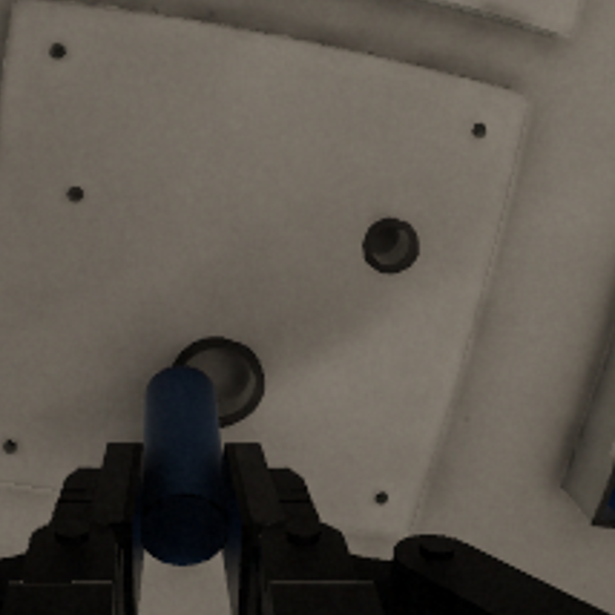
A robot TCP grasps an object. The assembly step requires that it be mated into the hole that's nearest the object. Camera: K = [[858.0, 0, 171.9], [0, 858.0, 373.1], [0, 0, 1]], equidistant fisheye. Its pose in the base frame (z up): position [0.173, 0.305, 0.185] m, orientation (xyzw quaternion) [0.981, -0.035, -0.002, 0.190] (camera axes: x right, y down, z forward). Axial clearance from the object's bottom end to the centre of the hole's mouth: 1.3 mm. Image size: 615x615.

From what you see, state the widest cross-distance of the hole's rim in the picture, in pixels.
76
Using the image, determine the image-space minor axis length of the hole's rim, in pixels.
70
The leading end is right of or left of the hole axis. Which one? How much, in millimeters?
8 mm left
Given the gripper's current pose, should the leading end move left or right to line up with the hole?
right
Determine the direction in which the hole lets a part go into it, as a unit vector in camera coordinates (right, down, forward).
[-0.01, -0.37, 0.93]
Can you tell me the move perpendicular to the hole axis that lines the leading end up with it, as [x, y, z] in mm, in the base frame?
[8.3, 1.8, 0.0]
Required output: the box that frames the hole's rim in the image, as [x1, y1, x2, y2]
[178, 348, 254, 418]
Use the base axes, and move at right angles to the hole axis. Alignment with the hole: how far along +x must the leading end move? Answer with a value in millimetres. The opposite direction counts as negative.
+8
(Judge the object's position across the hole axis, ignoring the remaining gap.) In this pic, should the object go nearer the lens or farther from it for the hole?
Nearer
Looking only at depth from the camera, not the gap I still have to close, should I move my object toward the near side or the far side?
Toward the near side.
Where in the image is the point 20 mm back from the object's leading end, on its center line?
(181, 442)
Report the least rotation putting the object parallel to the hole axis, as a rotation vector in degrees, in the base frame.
[-5, 1, 0]
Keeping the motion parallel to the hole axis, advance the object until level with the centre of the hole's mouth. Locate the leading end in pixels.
(180, 393)
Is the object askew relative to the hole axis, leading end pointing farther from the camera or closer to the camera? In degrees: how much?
5° closer
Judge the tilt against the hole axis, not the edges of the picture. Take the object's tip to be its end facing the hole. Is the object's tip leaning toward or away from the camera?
It's leaning toward the camera.
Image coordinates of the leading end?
(180, 396)
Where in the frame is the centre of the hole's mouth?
(216, 384)
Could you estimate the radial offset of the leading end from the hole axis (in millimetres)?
9
